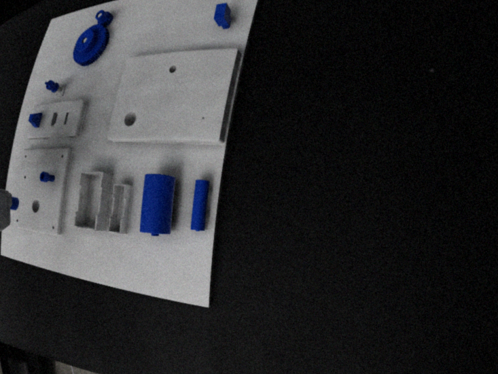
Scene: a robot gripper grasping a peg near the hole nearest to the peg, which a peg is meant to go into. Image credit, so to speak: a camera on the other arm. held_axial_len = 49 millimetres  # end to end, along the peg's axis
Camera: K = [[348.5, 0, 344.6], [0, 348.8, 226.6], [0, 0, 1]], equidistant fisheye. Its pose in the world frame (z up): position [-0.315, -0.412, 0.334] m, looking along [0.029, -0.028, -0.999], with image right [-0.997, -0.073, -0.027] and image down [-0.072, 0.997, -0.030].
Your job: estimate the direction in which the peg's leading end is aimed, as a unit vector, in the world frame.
[-0.02, 0.07, -1.00]

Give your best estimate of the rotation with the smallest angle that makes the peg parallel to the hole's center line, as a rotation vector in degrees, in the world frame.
[-4, -1, 0]

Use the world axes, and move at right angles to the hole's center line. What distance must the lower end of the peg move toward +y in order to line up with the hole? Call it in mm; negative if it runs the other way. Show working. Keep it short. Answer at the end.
Move toward the bottom of the picture ≈ -0.2 mm, along [0.02, 1.00, 0.00]
Move away from the viewer ≈ -0.3 mm, along [1.00, -0.02, 0.00]
y: -0.2 × 1.0 + -0.3 × -0.02 = -0.2 mm
Answer: -0.2

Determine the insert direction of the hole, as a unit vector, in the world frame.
[0.00, 0.00, -1.00]

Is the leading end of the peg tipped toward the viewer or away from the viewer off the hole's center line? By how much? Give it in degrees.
Unclear from this view: somewhere between 17° toward and 11° away. A closer look or another angle would help.

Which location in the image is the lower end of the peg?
(16, 203)

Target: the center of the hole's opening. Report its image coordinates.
(35, 205)

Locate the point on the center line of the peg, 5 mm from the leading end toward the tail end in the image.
(13, 203)

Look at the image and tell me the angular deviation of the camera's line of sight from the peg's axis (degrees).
57

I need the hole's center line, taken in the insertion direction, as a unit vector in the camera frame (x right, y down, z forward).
[0.03, 0.03, 1.00]

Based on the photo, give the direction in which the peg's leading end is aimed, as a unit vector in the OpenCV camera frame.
[0.04, 0.10, 0.99]

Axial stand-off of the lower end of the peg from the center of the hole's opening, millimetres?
35.8 mm

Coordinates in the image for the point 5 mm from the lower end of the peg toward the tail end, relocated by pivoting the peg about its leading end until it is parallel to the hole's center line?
(13, 203)

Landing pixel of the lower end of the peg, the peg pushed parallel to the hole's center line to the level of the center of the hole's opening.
(35, 206)
